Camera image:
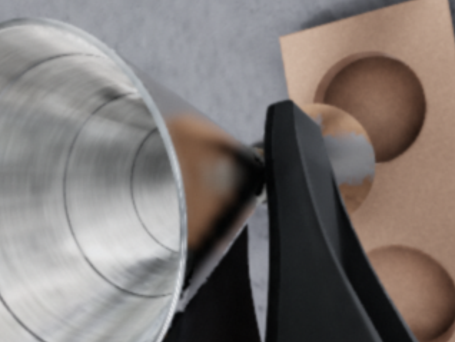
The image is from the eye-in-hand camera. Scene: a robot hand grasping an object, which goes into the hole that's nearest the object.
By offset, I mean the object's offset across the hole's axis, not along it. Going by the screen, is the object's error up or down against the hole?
The error is down on the screen.

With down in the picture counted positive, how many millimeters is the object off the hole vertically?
20.3 mm

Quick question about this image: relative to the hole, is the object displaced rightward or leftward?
It's displaced leftward.

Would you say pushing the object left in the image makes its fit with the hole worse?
Yes

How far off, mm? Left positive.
10.6 mm
